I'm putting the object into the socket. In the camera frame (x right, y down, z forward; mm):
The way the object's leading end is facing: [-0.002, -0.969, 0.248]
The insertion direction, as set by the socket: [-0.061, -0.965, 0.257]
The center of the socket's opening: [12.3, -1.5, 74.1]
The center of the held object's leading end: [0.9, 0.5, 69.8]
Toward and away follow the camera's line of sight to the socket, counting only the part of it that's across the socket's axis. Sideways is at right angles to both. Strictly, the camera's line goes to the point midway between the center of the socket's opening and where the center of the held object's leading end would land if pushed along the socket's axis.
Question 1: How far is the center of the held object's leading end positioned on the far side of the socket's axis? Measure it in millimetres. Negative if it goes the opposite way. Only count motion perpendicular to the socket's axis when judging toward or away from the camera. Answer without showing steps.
-5

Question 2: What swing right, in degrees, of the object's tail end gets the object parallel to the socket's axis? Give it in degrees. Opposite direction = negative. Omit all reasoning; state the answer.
+3

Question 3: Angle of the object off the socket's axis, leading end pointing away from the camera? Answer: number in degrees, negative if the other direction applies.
0

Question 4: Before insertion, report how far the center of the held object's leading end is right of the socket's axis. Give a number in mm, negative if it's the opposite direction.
-11
